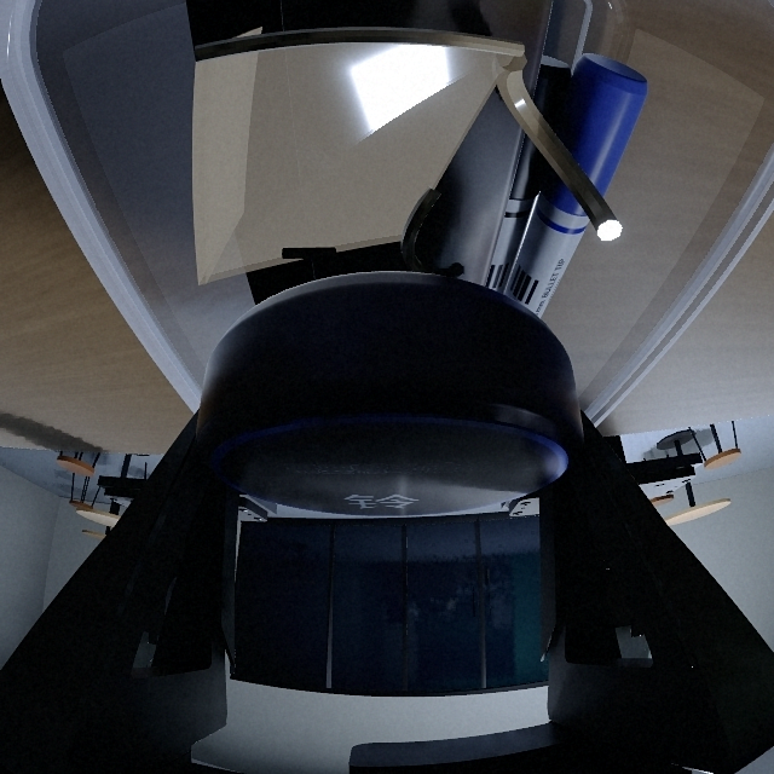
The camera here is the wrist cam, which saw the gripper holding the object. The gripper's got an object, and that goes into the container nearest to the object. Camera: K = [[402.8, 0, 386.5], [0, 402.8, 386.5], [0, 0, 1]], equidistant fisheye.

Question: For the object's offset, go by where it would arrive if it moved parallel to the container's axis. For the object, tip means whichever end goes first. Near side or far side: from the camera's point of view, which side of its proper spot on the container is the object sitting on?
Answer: Near side
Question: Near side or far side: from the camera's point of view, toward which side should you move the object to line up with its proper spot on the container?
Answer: Far side
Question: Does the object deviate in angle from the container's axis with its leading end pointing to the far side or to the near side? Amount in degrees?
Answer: 4° to the near side
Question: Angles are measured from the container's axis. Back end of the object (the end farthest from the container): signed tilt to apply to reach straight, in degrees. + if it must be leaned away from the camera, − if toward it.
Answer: -4°
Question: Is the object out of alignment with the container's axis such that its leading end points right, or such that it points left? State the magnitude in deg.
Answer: 0°
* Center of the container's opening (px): (411, 383)
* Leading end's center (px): (389, 395)
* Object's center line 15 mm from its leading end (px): (389, 459)
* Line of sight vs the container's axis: 58°
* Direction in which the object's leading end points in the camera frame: [0.00, -0.89, 0.46]
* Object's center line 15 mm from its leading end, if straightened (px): (389, 457)
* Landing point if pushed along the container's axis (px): (389, 380)
